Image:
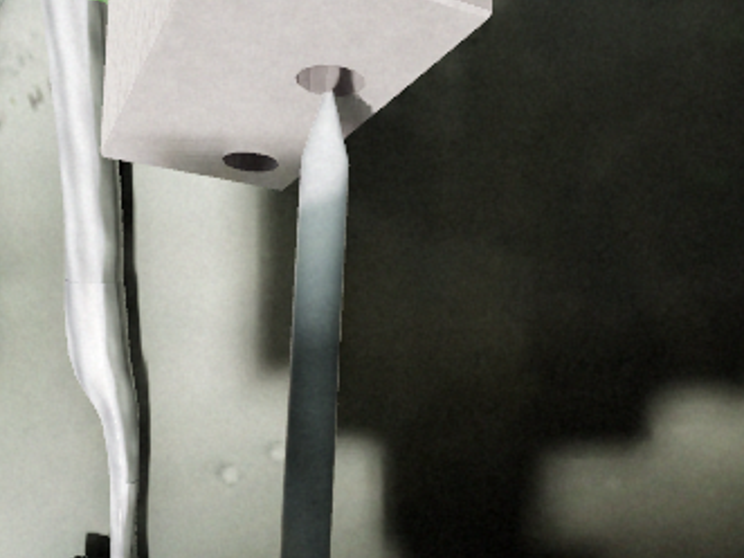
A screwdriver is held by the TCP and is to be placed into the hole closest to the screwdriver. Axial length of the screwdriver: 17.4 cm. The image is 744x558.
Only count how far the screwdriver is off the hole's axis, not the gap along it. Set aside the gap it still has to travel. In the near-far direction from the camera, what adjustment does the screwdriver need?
Move it farther from the camera.
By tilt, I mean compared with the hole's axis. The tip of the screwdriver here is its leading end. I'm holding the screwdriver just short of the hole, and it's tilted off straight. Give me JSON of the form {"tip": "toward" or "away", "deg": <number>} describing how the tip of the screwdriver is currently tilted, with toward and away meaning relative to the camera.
{"tip": "away", "deg": 6.6}
